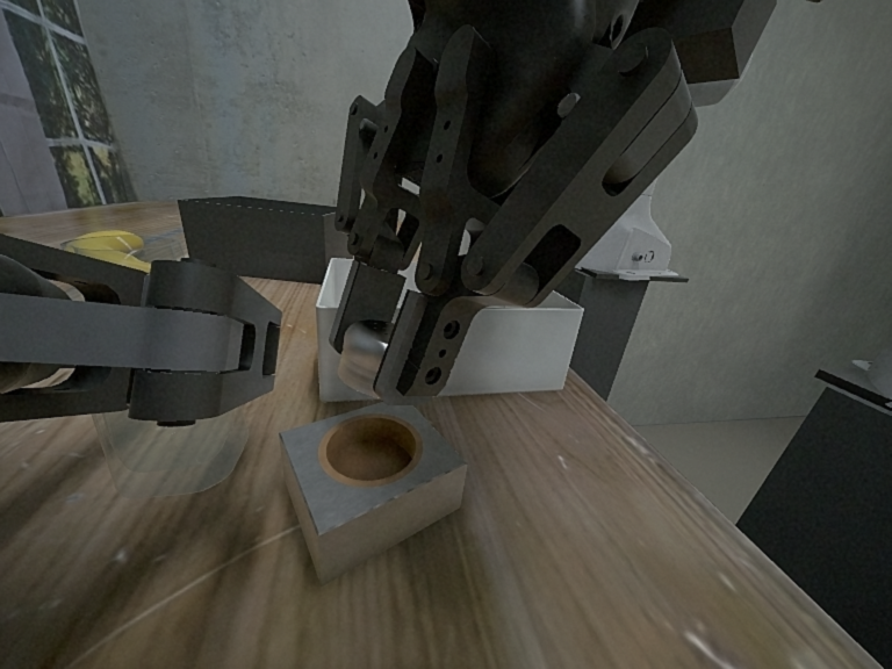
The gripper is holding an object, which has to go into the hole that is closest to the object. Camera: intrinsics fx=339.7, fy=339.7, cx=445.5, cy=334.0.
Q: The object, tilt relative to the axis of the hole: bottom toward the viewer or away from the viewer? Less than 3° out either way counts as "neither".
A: Toward
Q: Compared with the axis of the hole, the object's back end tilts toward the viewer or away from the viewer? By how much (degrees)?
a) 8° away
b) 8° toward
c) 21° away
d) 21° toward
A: a
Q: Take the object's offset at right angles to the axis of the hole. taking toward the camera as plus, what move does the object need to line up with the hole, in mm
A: +8 mm
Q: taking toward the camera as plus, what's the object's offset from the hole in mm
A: -8 mm
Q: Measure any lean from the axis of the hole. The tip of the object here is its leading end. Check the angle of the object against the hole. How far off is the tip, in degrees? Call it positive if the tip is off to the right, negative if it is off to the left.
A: -13°
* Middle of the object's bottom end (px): (380, 378)
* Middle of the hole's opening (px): (372, 445)
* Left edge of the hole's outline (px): (326, 447)
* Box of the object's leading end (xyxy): [337, 360, 421, 400]
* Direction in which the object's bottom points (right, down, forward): [-0.29, 0.93, 0.23]
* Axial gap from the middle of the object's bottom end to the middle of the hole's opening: 0.027 m
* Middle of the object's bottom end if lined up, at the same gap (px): (373, 389)
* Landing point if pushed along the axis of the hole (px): (379, 432)
